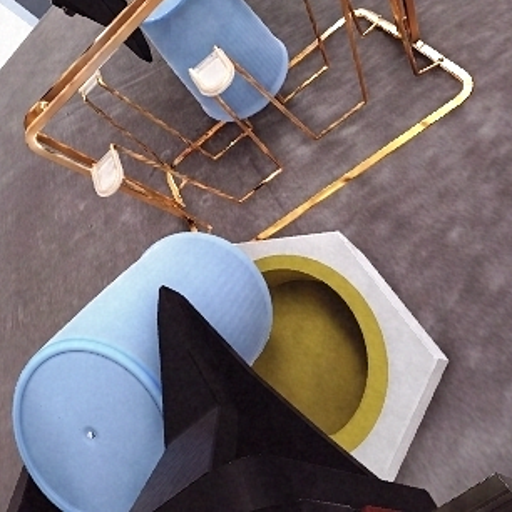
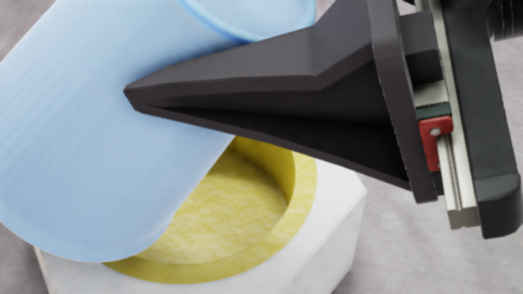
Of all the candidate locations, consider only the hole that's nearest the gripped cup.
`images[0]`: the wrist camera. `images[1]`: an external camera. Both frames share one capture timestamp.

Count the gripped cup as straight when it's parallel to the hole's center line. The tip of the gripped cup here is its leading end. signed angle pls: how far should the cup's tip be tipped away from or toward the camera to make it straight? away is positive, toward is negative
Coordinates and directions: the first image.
-21°
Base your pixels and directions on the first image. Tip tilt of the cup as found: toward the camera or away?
As found, the tip is tilted 21° away from the camera.
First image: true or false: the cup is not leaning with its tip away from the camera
false
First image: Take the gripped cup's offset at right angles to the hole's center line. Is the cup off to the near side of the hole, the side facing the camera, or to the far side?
far
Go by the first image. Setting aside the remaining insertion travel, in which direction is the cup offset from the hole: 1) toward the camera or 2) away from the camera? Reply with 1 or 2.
2
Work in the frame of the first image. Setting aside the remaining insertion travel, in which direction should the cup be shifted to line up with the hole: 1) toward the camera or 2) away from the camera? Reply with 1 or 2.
1
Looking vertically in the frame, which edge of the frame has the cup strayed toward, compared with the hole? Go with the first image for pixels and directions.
The top edge
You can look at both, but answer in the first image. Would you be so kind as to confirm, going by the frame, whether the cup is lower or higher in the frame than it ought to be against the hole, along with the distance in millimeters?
Higher, 15 mm
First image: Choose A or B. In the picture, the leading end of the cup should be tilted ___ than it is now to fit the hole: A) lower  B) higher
A
